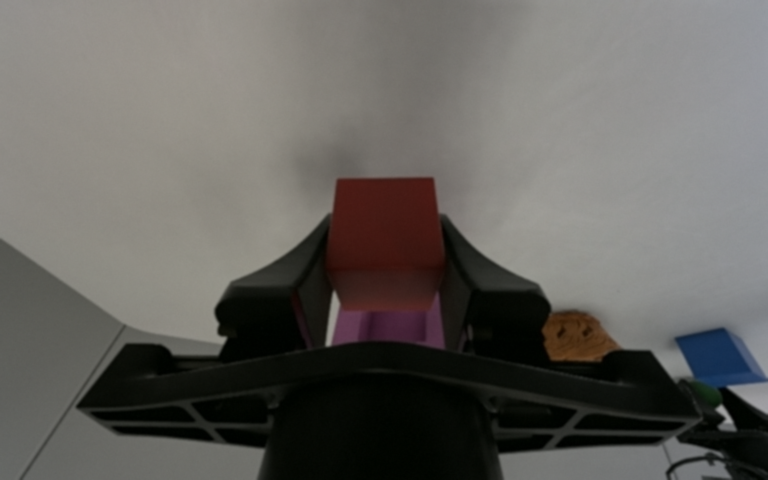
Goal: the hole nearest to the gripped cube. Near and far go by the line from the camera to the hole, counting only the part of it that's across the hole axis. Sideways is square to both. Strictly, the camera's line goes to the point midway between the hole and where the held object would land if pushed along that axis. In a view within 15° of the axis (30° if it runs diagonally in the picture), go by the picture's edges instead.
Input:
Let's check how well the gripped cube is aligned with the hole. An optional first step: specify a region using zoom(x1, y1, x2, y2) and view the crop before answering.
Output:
zoom(240, 140, 520, 420)
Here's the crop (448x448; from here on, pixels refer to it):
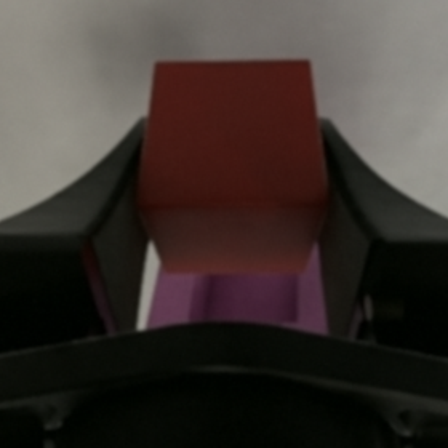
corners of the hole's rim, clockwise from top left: (204, 222), (299, 218), (297, 323), (187, 321)
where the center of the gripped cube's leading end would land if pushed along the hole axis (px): (265, 276)

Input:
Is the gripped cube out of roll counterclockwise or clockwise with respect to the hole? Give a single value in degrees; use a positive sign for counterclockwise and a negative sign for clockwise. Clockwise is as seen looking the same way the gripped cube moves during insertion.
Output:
+5.5

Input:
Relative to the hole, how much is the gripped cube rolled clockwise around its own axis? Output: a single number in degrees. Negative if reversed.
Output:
-5.5

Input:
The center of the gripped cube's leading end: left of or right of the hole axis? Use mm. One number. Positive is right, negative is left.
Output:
+6.0

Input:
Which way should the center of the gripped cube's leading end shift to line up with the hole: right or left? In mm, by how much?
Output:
left, 6.0 mm
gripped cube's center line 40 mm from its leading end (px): (232, 141)
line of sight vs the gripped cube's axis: 27.3°

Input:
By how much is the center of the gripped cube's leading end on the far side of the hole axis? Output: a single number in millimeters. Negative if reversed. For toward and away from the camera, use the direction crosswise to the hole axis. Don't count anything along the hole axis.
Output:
-8.3
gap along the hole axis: 55.0 mm

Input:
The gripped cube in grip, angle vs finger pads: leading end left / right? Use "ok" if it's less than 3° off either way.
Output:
ok
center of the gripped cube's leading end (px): (234, 208)
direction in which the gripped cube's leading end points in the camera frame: [0.02, 0.55, 0.84]

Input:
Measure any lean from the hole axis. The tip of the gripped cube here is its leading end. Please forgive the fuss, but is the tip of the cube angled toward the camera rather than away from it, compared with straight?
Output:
No

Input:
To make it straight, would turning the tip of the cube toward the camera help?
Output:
Yes
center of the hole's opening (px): (245, 267)

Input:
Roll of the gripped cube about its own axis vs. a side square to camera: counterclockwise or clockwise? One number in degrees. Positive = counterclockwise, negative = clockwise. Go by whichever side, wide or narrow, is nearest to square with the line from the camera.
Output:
-1.4

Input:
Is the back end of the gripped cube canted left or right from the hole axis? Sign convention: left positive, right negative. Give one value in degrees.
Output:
-9.8

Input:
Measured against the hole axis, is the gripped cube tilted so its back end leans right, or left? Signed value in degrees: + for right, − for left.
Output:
+9.8
